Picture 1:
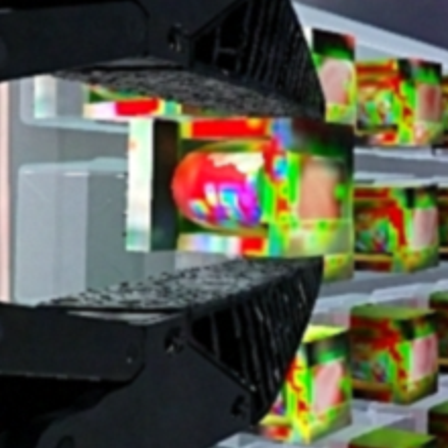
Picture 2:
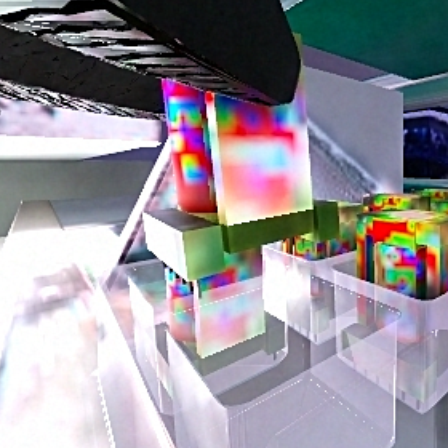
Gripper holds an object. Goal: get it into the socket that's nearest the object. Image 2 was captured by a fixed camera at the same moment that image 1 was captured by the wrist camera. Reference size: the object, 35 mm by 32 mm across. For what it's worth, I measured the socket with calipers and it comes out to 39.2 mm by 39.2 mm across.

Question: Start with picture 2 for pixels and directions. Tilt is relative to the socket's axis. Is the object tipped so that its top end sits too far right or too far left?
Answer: left

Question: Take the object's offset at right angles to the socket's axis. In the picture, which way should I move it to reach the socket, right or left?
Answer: right

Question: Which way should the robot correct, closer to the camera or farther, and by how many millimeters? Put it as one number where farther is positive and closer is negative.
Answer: -11 mm

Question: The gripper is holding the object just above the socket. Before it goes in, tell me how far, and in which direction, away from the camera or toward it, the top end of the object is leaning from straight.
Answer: 2 degrees, toward the camera

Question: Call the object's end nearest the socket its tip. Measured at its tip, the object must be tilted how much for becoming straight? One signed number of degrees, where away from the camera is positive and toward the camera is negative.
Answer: -2°

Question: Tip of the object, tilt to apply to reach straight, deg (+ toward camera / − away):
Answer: 2°
